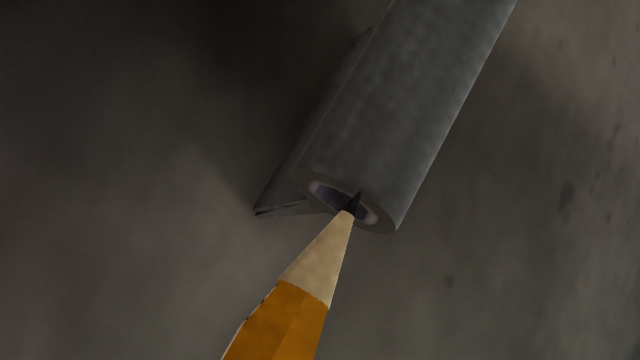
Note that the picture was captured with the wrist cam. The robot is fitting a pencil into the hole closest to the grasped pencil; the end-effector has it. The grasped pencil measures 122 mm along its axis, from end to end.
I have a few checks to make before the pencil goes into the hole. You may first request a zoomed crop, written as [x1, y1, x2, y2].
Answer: [160, 70, 450, 360]
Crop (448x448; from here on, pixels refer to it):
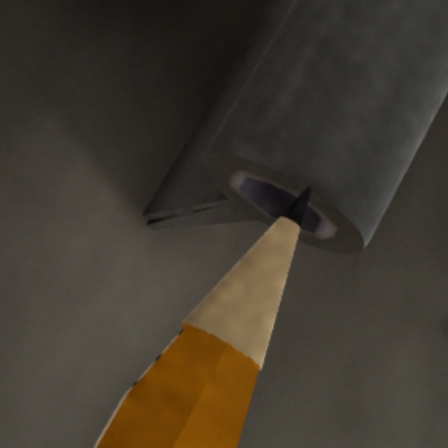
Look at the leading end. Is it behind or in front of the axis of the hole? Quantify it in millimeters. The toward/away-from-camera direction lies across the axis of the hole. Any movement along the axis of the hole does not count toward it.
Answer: 9.3 mm in front
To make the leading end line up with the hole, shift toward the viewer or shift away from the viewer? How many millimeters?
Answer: 9.3 mm away
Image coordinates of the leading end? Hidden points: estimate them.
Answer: (309, 188)
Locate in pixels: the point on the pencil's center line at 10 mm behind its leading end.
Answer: (229, 332)
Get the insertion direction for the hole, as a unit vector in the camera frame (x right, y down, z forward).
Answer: [0.48, -0.83, 0.30]
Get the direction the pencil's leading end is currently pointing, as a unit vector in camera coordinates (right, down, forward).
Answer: [0.48, -0.83, 0.29]
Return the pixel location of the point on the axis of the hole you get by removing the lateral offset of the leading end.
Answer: (275, 217)
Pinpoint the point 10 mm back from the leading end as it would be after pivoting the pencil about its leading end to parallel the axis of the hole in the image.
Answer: (229, 332)
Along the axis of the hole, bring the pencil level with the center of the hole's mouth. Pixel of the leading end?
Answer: (316, 174)
